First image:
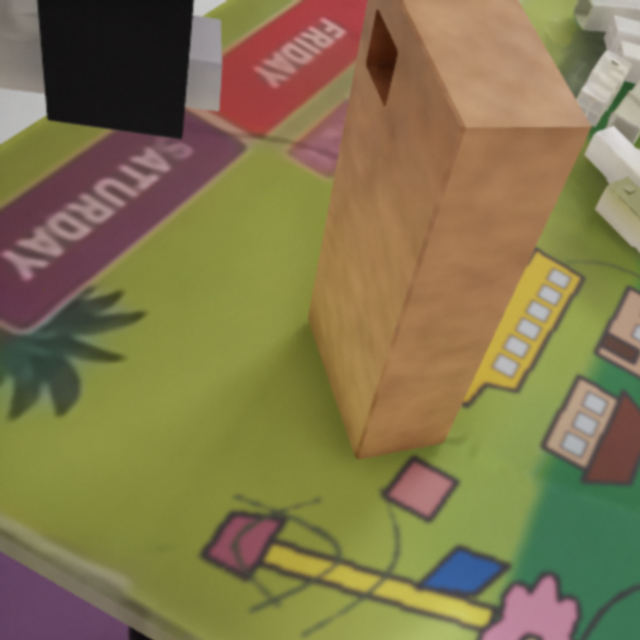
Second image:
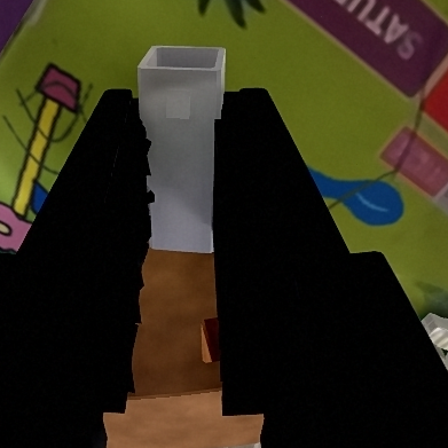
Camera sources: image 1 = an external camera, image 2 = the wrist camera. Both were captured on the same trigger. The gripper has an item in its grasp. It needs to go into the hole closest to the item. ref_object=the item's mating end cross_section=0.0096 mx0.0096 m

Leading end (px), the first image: (219, 66)
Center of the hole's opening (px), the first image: (381, 58)
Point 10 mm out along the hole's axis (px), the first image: (315, 56)
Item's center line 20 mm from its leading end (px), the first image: (52, 41)
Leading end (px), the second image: (185, 232)
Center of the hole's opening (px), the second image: (231, 336)
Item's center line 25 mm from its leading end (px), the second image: (183, 64)
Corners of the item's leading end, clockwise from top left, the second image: (160, 212), (218, 216), (213, 253), (148, 248)
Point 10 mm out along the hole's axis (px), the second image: (222, 296)
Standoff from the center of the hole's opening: 24.2 mm
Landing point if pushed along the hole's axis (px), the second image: (213, 340)
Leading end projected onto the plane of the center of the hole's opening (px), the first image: (387, 70)
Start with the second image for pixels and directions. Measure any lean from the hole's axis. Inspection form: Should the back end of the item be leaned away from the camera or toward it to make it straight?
The back end should be leaned 1.6° away from the camera.
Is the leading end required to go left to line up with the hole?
No
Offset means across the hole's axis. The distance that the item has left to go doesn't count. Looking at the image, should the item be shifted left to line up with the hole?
No
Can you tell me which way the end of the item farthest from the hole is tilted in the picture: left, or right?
Right
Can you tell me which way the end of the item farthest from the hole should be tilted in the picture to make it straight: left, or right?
Left
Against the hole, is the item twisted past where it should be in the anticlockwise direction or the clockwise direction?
clockwise
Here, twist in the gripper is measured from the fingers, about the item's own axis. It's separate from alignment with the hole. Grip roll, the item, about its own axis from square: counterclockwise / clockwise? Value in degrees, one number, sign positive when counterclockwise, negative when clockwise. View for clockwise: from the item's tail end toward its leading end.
-6.9
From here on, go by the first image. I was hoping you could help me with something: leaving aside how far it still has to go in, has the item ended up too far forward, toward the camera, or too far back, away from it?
forward
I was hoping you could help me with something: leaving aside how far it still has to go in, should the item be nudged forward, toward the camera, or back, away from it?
back
